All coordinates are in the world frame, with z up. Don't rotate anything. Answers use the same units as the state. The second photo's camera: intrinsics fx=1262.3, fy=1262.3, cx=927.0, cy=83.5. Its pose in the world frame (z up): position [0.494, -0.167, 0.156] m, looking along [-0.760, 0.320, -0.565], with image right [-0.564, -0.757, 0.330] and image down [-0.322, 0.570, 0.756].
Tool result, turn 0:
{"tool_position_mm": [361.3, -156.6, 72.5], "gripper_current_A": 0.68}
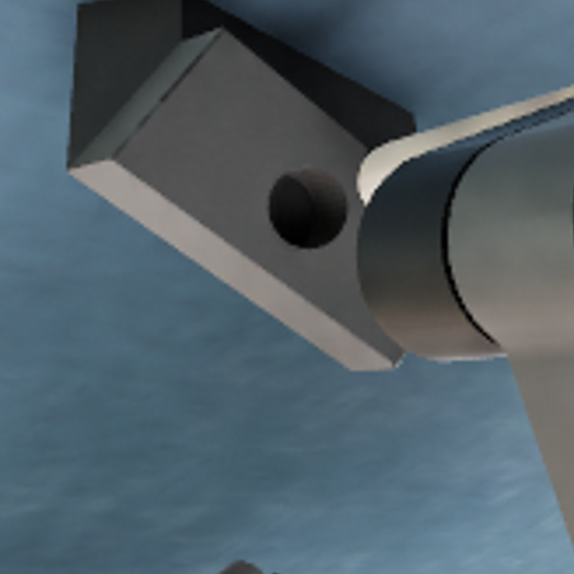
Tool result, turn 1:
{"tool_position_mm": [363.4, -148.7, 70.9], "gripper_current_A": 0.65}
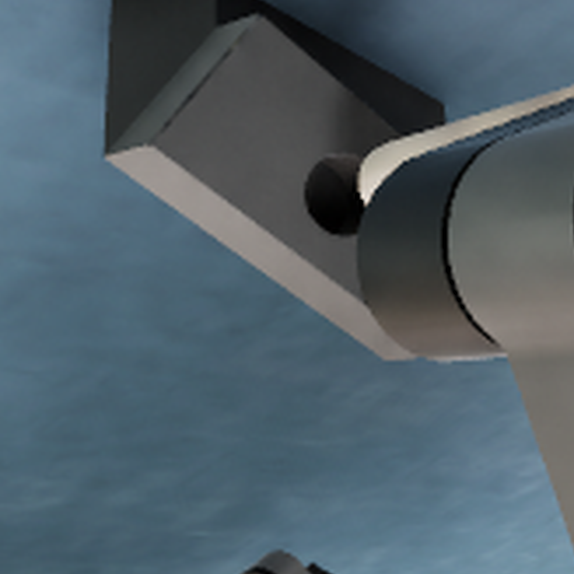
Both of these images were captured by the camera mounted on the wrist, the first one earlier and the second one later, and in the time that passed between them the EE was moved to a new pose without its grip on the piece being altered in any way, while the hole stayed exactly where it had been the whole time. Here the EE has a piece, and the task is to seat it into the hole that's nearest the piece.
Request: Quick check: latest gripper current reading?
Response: 0.65 A
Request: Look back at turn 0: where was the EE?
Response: [361.3, -156.6, 72.5]
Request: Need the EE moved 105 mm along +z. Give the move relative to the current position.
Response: [0.0, 0.0, 105.0]
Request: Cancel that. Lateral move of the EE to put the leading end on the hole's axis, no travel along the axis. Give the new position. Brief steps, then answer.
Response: Now at [363.4, -148.7, 70.9]
Move by [2.8, 0.8, 1.5]
x: 363.4 + 2.8 = 366.2
y: -148.7 + 0.8 = -147.9
z: 70.9 + 1.5 = 72.4
So: [366.2, -147.9, 72.4]
